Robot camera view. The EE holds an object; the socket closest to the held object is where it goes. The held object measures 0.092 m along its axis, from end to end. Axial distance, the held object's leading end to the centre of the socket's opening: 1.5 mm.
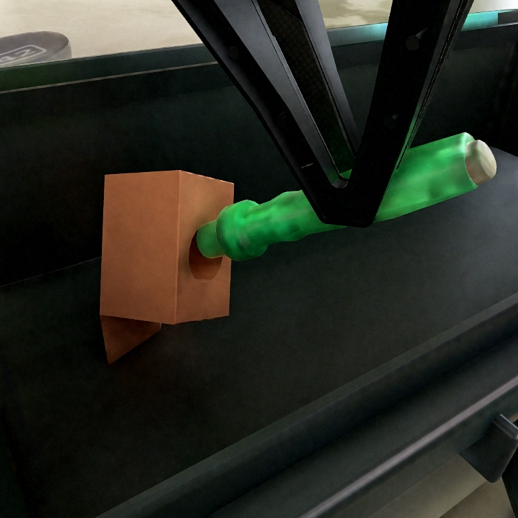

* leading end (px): (207, 241)
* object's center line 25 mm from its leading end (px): (264, 223)
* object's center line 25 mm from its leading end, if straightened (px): (271, 243)
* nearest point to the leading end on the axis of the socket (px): (210, 253)
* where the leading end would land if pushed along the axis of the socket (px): (203, 241)
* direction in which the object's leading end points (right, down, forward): [-0.76, 0.20, 0.62]
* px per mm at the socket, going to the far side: 1.8
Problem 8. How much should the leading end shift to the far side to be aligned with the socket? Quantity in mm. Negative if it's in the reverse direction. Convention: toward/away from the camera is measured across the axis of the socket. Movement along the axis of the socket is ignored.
+1.9
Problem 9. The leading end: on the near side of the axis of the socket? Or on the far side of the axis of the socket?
near side
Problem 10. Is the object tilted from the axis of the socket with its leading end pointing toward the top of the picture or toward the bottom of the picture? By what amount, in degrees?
down, 14 degrees
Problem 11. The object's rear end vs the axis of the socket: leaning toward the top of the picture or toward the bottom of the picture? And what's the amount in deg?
up, 14 degrees
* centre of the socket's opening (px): (206, 253)
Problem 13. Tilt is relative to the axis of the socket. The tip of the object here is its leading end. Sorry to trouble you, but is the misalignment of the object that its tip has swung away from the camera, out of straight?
Yes
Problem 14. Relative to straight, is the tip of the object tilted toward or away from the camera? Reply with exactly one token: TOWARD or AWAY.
AWAY
